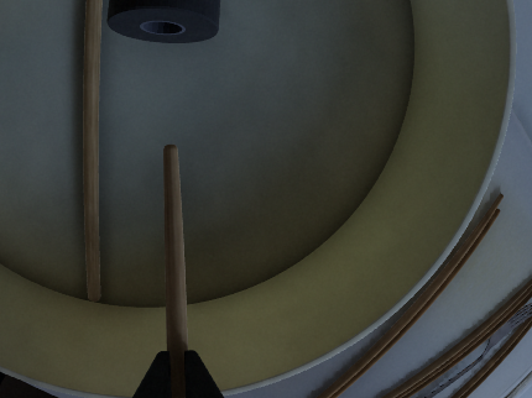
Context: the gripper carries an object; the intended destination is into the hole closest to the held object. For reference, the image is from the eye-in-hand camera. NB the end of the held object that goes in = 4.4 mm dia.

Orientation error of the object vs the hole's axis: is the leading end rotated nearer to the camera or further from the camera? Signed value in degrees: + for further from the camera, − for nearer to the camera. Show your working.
If it were straight, the object would be seen about 89° from end-on
It's seen about 86° from end-on
Its back end leans 89 - 86 = 3° nearer to the camera, so its leading end points further from the camera
Answer: 3

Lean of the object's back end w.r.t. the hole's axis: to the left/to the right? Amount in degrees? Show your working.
Leading end at (170, 144)
50 mm back along its center line: (176, 329)
If it were straight, that would be at (155, 325)
The difference has a component of 21.3 px to the right
At about 3.59 px/mm, that's 21.3 / 3.59 = 5.9 mm
Its back end leans asin(5.9 / 50) = 7° that way, so its leading end points to the left
Answer: 7° right

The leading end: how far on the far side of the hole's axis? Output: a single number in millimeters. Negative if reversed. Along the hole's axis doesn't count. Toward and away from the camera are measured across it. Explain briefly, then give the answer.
Leading end at (170, 144), hole at (162, 28)
Gap along the axis ≈ 31.3 mm
Pushed straight in, it lands at (179, 26)
Its miss has a component of 3.0 px nearer to the camera
Scale that way ≈ 1.17 px/mm
Offset = 3.0 / 1.17 = 2.6 mm
Answer: -2.6
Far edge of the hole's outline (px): (162, 33)
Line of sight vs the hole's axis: 72°
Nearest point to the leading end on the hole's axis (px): (153, 143)
